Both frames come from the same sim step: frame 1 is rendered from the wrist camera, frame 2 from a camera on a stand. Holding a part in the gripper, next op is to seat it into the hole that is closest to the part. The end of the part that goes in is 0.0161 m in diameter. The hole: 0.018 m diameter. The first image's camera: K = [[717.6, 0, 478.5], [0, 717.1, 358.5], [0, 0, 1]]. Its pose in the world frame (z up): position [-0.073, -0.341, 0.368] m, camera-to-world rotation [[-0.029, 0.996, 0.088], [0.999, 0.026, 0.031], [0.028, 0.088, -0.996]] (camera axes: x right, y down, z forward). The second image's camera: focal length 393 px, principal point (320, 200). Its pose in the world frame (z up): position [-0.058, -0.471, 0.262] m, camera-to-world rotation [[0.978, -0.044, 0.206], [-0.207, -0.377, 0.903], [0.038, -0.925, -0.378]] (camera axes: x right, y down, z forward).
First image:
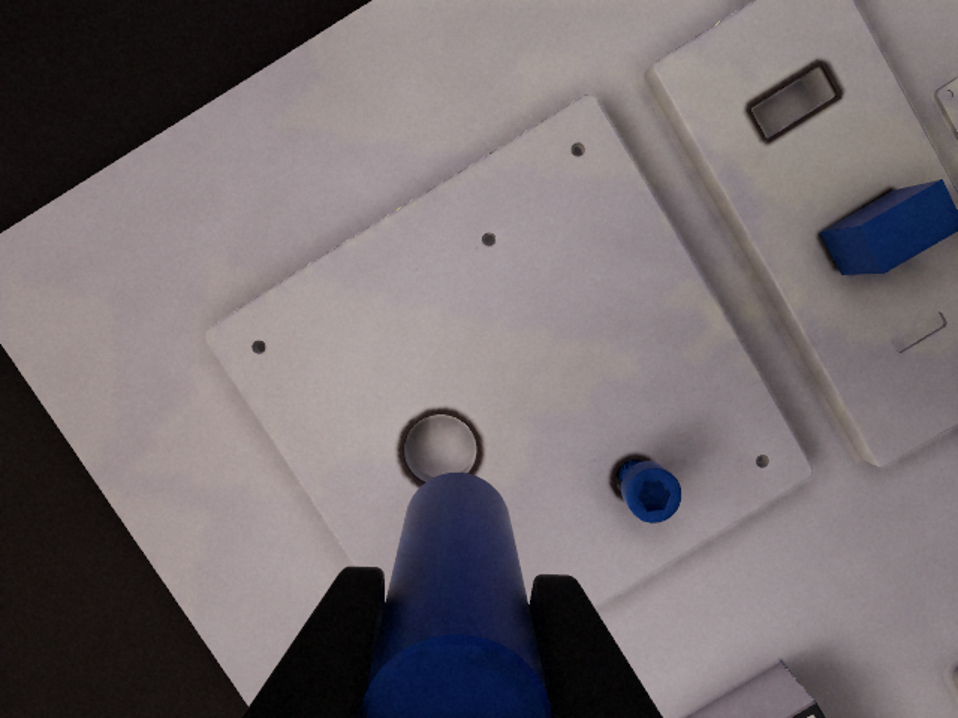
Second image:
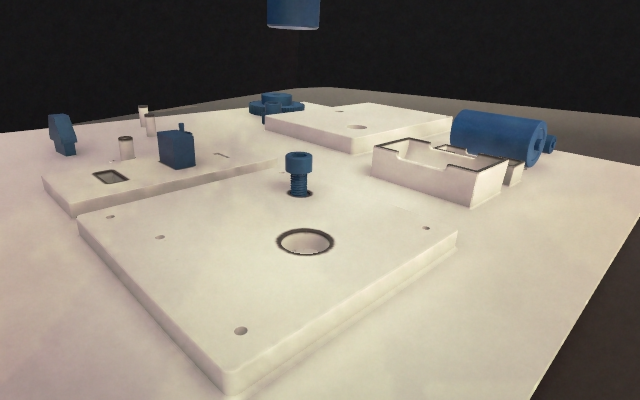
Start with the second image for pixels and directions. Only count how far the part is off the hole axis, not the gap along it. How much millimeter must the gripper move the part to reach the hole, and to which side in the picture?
6 mm to the right
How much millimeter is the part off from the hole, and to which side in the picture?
6 mm to the left
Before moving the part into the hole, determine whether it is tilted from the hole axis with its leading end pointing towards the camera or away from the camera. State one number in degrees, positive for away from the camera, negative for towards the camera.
0
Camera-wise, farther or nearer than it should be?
Farther
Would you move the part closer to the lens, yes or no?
Yes
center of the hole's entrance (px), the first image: (440, 450)
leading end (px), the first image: (457, 523)
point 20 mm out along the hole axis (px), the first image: (438, 470)
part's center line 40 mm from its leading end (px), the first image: (458, 669)
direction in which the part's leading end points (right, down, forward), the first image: [-0.03, -0.11, 0.99]
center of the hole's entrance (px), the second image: (305, 241)
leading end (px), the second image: (293, 28)
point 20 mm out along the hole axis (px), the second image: (306, 190)
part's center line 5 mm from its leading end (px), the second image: (293, 10)
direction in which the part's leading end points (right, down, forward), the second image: [-0.06, 0.93, 0.37]
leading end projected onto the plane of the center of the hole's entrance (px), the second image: (290, 236)
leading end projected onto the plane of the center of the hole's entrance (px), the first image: (458, 431)
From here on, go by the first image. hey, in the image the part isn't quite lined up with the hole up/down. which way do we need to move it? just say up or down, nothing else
down
